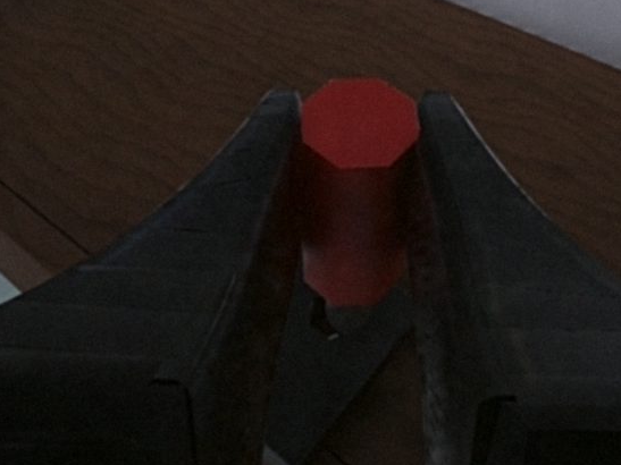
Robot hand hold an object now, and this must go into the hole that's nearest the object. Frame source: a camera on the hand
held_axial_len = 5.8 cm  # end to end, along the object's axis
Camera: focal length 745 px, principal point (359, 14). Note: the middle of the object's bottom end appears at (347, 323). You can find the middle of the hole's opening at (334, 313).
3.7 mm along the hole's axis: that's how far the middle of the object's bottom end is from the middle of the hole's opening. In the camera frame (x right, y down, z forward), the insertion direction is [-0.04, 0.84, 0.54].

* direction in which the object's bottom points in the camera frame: [-0.04, 0.75, 0.66]
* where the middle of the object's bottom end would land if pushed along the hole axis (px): (346, 336)
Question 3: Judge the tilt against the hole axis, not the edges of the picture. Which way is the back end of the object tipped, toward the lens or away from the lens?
Toward the lens
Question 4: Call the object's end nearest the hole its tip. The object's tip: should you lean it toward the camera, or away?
toward
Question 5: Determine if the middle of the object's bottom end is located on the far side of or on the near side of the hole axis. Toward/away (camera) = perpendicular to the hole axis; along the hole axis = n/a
near side
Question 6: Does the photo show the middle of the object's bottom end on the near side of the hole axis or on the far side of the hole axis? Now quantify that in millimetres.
near side, 4.7 mm
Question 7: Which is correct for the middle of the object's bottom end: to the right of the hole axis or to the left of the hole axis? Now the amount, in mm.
right, 2.6 mm
